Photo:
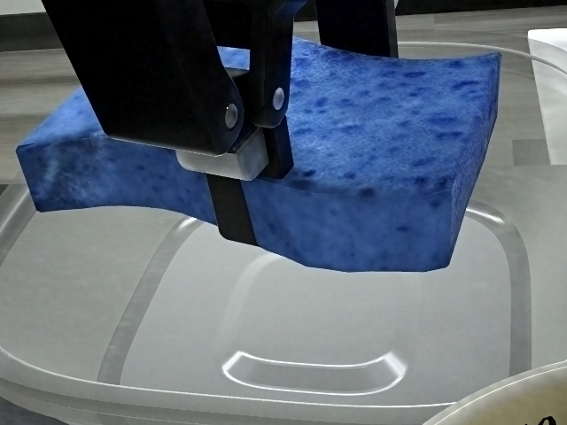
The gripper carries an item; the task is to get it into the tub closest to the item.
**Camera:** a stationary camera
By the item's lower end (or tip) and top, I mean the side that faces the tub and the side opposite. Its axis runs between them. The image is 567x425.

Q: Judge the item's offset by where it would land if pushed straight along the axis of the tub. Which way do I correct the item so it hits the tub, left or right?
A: right

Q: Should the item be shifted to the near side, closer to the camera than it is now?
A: Yes
